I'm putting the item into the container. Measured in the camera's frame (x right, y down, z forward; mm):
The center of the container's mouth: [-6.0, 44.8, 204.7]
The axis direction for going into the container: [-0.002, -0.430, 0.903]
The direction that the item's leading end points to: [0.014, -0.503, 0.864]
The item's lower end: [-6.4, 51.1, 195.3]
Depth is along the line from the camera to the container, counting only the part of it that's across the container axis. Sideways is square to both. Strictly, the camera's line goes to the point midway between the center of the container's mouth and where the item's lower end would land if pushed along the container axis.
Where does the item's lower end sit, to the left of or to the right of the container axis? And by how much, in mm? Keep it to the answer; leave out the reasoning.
left, 0.3 mm
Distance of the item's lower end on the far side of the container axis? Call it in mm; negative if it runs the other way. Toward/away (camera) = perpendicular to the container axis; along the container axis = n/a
+1.6
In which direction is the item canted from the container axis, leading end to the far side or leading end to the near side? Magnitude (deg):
near side, 5 degrees
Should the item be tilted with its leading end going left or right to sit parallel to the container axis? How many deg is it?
left, 1 degree
